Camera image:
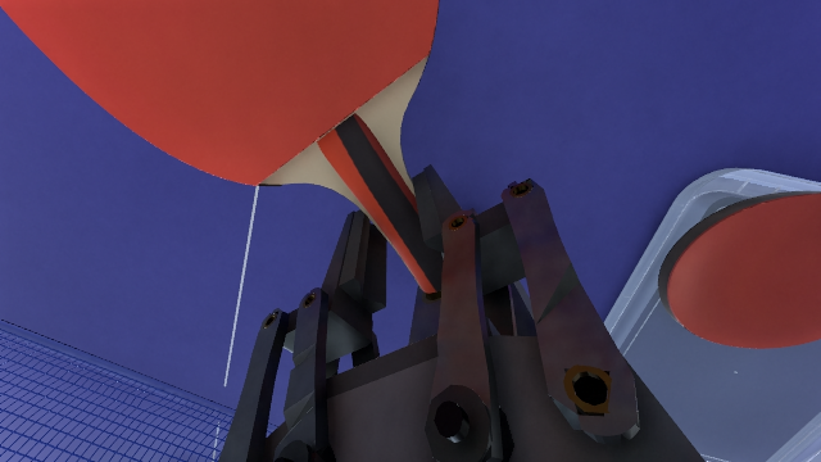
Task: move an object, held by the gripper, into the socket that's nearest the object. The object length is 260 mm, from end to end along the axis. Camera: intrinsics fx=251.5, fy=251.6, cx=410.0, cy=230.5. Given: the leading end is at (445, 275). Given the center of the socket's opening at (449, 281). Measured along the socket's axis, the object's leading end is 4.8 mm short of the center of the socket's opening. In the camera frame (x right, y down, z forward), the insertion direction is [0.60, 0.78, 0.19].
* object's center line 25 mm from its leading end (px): (424, 247)
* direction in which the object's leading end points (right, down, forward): [0.54, 0.73, 0.41]
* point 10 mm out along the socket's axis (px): (440, 269)
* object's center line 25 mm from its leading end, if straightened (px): (421, 244)
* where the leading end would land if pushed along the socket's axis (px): (449, 281)
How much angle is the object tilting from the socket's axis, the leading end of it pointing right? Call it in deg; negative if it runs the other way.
-1.1
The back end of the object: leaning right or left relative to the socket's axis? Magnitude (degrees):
1.1° right
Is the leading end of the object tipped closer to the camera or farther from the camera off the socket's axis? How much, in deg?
13.4° farther
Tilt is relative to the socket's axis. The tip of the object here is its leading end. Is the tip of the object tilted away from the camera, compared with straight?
Yes
